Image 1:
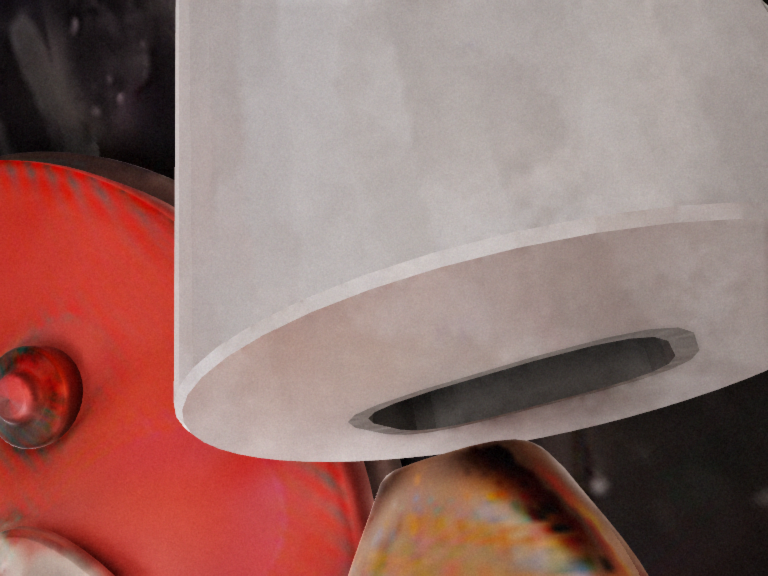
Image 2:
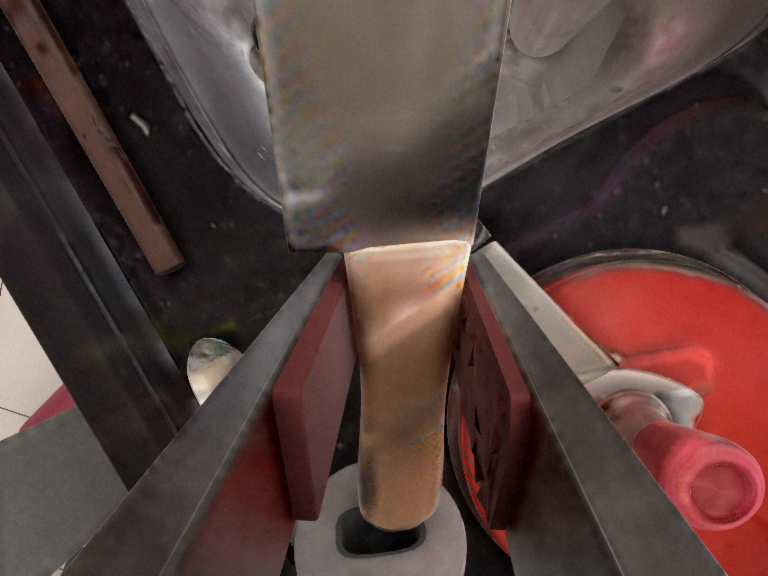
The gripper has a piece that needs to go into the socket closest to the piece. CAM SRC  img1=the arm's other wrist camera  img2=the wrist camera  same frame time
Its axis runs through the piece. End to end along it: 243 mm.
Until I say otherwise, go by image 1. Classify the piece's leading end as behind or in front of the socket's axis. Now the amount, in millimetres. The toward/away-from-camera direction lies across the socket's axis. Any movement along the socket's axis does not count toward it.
3 mm behind
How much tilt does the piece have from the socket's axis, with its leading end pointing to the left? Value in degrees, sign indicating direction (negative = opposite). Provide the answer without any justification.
-2.3
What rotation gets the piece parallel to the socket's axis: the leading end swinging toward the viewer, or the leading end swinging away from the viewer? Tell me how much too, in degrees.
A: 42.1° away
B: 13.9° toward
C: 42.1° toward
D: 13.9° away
B
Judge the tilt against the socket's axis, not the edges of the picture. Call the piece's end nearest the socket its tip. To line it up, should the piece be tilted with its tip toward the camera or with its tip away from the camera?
Tilt it 13.9° with its tip toward the camera.
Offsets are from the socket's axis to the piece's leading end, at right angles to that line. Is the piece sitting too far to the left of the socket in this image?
Yes
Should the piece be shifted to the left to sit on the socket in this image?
No
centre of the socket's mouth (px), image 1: (515, 391)
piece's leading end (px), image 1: (469, 467)
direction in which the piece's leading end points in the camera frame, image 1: [-0.05, -0.78, 0.62]
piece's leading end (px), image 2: (398, 511)
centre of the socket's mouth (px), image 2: (380, 528)
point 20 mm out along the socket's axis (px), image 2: (379, 489)
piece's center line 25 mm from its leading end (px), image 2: (398, 479)
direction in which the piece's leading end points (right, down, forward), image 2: [0.02, 0.79, 0.61]
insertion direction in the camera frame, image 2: [0.01, 0.92, 0.39]
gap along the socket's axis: 6 mm
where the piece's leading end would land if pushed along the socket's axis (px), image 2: (397, 521)
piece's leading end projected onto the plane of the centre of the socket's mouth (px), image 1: (458, 410)
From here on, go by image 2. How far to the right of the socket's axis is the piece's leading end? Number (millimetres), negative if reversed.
6
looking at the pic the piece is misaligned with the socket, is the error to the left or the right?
to the right
